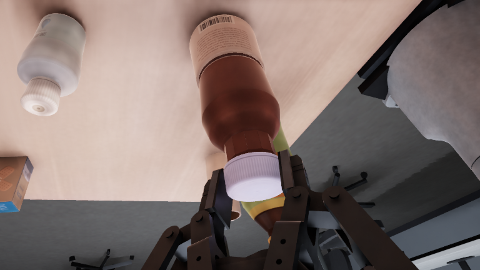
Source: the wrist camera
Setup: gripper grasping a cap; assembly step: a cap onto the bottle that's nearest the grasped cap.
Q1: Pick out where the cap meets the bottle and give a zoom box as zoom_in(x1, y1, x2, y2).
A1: zoom_in(210, 110, 310, 210)
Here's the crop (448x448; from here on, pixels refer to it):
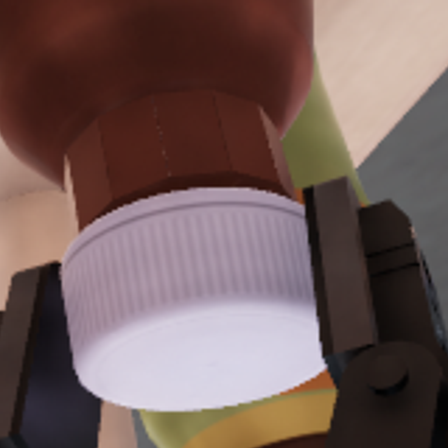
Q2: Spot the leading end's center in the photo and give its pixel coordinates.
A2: (192, 251)
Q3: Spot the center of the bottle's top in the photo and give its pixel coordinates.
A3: (188, 237)
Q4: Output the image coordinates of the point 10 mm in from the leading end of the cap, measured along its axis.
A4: (201, 309)
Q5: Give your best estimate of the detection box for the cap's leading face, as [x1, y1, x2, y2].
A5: [60, 182, 324, 308]
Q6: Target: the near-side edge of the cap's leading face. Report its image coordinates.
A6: (177, 186)
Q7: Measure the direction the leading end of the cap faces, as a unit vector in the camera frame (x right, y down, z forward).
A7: [-0.11, -0.83, 0.55]
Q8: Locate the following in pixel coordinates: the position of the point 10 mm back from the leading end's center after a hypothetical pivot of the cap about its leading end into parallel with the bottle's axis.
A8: (205, 307)
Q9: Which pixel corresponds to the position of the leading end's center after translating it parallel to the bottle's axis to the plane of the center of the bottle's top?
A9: (189, 237)
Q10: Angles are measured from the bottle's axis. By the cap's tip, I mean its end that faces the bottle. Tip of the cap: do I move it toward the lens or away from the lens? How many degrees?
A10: Away from the lens, 3°
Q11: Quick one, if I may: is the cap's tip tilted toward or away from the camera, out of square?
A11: Toward
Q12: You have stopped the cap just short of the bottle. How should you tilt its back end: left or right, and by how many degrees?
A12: Right, 4°
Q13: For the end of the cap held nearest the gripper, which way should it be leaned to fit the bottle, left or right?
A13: right
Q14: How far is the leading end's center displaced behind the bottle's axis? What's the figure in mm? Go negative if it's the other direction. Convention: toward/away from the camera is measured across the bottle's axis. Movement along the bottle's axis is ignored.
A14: 0.2
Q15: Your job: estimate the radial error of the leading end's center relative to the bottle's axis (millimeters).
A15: 0.3
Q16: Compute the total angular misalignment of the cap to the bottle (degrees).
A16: 4
